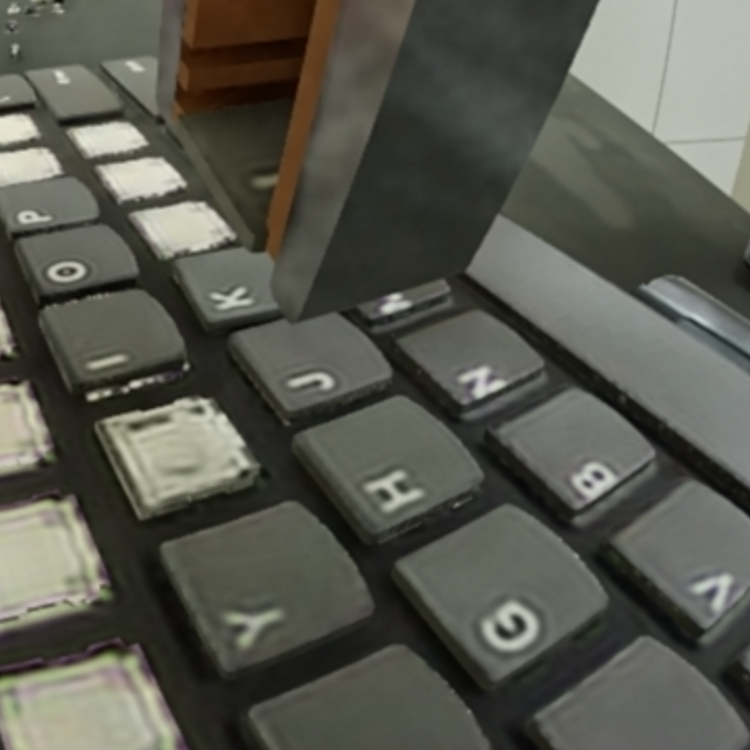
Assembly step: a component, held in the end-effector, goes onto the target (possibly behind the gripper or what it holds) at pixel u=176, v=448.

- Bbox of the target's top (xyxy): [94, 392, 265, 513]
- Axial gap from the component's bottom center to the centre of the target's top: 33 mm
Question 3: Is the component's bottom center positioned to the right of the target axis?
Yes
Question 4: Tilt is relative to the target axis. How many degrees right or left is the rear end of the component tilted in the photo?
6.2° right.
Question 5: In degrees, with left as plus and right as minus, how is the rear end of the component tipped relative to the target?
-6.2°
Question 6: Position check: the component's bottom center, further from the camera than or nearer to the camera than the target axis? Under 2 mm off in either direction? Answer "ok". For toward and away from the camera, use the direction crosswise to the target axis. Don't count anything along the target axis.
ok
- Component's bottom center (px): (294, 169)
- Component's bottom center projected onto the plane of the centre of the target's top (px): (267, 456)
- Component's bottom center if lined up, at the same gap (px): (179, 164)
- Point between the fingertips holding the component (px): (300, 174)
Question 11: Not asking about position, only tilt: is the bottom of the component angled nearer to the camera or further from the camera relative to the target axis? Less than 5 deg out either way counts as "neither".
Further
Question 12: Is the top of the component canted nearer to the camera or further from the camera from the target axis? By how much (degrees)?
Nearer, 13.4 deg
